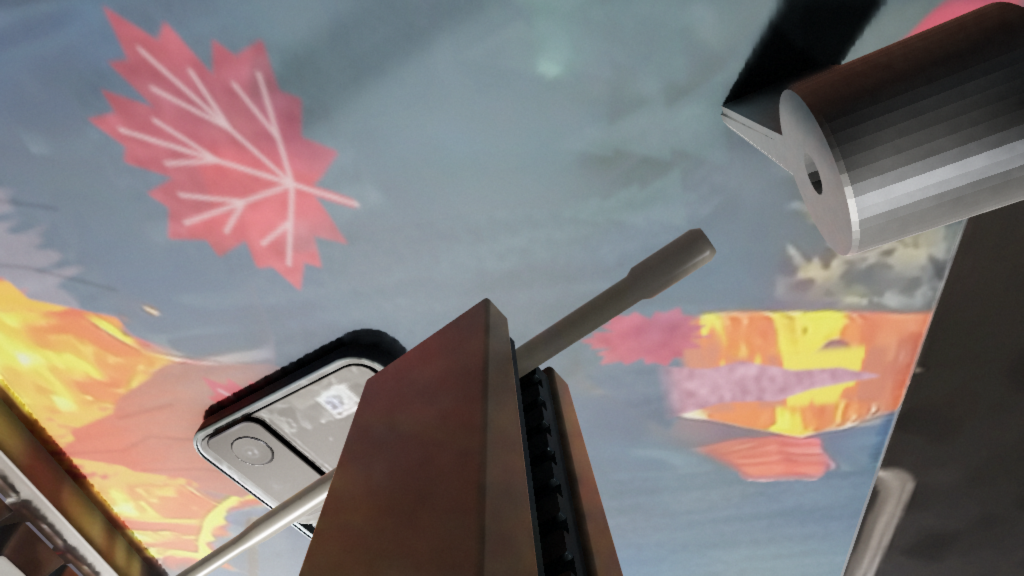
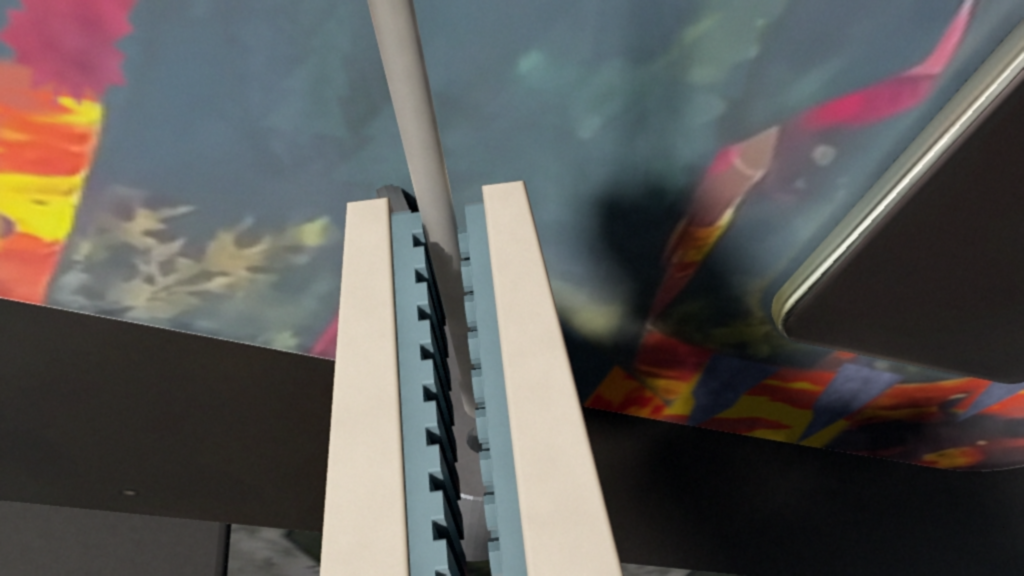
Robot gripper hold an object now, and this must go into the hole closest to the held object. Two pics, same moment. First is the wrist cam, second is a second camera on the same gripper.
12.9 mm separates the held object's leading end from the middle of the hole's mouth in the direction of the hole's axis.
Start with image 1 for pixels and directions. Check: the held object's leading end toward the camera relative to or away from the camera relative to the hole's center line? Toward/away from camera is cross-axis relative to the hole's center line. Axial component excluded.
toward
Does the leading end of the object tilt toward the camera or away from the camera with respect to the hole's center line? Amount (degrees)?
away, 2°
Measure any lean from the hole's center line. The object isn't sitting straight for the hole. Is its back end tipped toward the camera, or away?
Toward
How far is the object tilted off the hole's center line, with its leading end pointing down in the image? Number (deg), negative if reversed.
-14
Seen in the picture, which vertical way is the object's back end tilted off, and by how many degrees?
Down, 14°
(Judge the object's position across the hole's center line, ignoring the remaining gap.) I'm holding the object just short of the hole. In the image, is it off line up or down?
down
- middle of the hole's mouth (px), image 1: [812, 173]
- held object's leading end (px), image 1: [708, 239]
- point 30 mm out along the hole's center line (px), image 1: [564, 265]
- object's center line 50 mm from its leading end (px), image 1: [384, 449]
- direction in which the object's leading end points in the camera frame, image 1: [0.80, -0.55, -0.24]
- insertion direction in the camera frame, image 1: [0.90, -0.33, -0.28]
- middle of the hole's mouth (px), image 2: [482, 439]
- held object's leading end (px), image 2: [480, 407]
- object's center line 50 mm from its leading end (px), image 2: [430, 182]
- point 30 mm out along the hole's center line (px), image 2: [503, 309]
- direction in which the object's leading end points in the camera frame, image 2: [0.07, 0.53, 0.85]
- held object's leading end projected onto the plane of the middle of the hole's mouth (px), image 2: [473, 457]
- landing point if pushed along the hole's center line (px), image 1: [826, 197]
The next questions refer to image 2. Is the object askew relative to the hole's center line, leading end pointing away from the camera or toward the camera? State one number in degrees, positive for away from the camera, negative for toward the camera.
11
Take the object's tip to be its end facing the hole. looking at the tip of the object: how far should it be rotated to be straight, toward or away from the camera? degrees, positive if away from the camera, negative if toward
-11°
